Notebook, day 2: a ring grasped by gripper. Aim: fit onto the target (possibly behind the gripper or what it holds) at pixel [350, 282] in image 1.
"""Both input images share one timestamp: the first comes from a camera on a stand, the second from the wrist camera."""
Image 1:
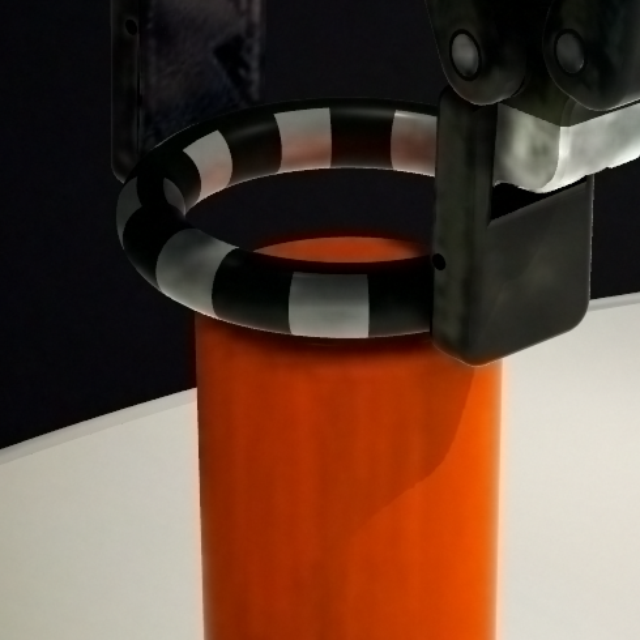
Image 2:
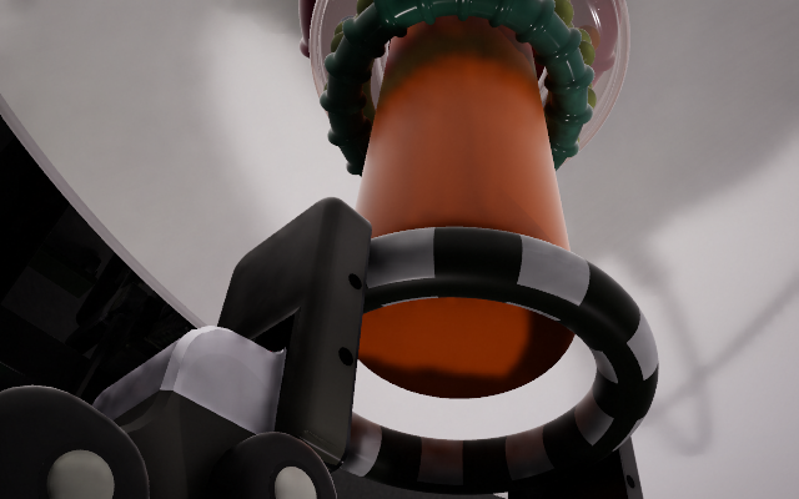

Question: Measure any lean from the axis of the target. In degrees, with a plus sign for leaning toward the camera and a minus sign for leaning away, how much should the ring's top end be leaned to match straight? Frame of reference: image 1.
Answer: -4.2°

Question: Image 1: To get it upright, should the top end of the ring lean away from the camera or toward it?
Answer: away

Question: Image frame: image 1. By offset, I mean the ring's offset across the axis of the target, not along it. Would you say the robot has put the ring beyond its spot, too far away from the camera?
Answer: No

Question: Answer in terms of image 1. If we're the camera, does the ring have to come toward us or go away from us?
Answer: away from us

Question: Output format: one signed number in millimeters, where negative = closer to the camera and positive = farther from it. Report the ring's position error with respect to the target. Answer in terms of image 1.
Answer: -1
